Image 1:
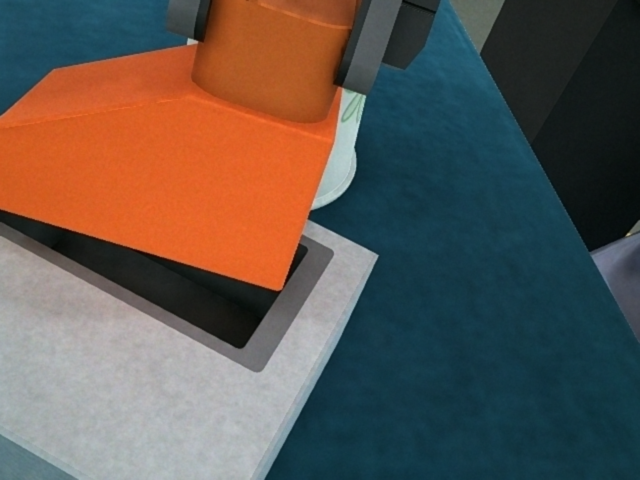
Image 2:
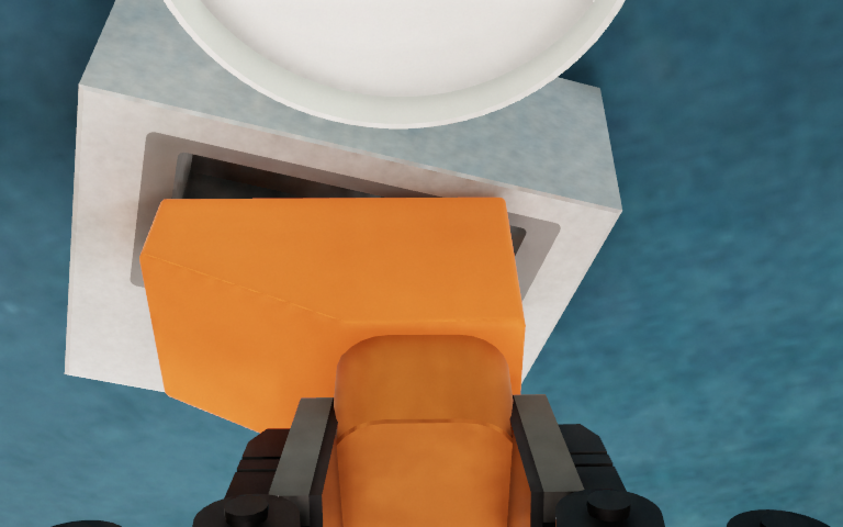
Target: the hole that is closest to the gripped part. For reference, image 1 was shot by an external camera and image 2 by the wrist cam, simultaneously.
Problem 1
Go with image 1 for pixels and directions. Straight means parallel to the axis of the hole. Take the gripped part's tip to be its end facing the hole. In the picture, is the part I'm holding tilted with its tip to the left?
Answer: Yes
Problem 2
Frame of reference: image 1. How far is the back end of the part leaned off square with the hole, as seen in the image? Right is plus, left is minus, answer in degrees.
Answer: 4°
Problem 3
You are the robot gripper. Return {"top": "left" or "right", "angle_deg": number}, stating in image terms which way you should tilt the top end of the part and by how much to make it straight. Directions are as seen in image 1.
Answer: {"top": "left", "angle_deg": 4}
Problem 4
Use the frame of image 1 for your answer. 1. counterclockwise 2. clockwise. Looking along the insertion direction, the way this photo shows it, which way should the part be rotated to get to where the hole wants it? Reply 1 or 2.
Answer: 2
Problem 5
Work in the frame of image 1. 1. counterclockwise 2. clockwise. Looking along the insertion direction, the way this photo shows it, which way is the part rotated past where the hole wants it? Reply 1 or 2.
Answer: 1
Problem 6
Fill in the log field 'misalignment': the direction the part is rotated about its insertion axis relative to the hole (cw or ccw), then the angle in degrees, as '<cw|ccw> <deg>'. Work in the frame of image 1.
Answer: ccw 16
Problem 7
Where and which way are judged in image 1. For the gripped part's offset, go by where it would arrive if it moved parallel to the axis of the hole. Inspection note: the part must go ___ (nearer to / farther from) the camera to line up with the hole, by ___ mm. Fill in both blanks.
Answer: Nearer to, 1.5 mm
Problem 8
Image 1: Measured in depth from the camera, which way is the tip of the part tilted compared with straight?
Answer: Toward the camera
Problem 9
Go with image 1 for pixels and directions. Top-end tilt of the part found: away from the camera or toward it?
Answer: The top end is tilted 10° away from the camera.
